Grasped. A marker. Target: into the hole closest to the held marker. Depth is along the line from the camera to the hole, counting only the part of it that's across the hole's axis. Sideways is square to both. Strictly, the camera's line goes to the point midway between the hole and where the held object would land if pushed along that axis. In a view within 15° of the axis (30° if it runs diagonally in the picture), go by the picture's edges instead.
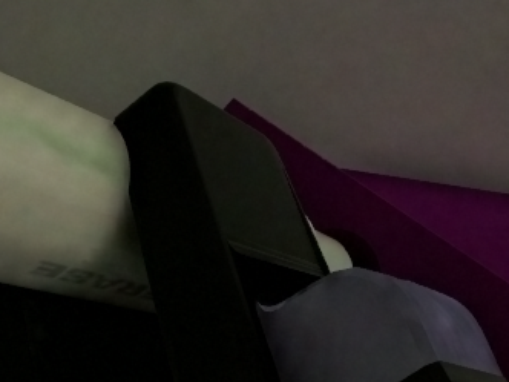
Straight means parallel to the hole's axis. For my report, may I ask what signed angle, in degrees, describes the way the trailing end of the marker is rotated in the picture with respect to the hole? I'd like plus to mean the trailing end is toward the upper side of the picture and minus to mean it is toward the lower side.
-13°

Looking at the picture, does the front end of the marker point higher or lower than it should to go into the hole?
higher

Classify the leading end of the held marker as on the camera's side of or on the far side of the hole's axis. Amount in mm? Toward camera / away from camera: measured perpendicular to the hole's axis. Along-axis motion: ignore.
camera's side, 0.3 mm
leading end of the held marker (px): [317, 280]
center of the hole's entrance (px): [322, 286]
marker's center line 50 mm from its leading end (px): [64, 198]
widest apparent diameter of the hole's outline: 127 px
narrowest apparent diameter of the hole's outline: 107 px
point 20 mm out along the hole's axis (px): [261, 230]
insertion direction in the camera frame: [0.44, 0.57, 0.70]
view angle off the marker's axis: 32 degrees
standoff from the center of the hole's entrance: 2.3 mm
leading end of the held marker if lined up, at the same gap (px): [316, 280]
